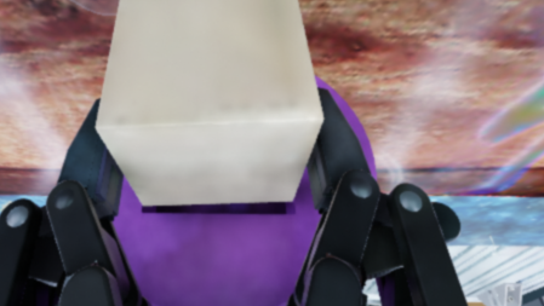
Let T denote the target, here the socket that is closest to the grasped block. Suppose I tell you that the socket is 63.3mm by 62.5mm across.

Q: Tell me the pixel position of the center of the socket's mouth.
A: (219, 149)
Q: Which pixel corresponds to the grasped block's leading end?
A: (216, 139)
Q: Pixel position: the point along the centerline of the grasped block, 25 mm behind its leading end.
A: (213, 107)
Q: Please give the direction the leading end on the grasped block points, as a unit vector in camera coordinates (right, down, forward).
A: [0.03, 0.56, 0.83]
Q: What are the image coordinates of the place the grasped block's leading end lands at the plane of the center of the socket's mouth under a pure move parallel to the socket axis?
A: (216, 150)
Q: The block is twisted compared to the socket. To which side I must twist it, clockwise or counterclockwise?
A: Clockwise
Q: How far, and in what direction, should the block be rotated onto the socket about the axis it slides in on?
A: 2.6 degrees clockwise
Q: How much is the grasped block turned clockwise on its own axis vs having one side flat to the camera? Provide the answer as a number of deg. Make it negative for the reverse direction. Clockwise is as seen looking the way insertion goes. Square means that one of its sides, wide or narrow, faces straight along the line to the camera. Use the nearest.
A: +2.9
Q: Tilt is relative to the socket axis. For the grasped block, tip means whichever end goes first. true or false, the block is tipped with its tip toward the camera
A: false
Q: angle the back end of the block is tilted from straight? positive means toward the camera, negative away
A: +5.2°
